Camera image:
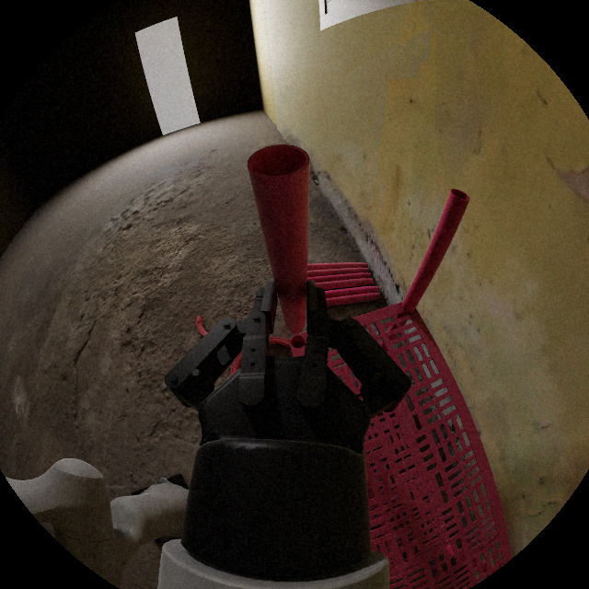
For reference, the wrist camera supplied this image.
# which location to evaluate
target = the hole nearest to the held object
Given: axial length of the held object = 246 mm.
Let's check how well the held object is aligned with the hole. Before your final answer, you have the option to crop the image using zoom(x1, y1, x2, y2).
zoom(250, 280, 350, 380)
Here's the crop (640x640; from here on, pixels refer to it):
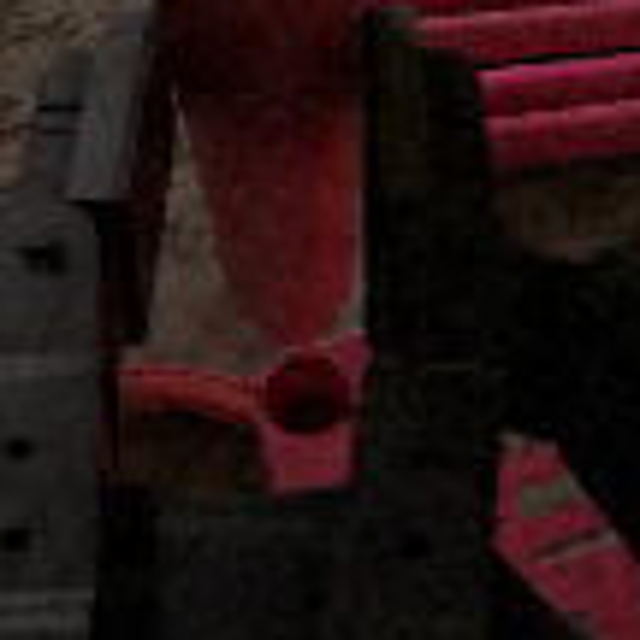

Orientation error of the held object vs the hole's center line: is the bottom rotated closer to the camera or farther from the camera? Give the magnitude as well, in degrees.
Farther, 13.1°
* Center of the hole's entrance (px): (306, 396)
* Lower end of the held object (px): (293, 305)
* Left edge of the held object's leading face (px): (249, 311)
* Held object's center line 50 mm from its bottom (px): (285, 230)
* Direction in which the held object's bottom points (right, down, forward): [0.03, 0.39, 0.92]

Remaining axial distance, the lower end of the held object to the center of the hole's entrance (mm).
Unclear from this far: probably 23 to 61 mm. A closer look would help.
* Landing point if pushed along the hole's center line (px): (309, 415)
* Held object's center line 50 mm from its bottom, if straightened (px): (274, 173)
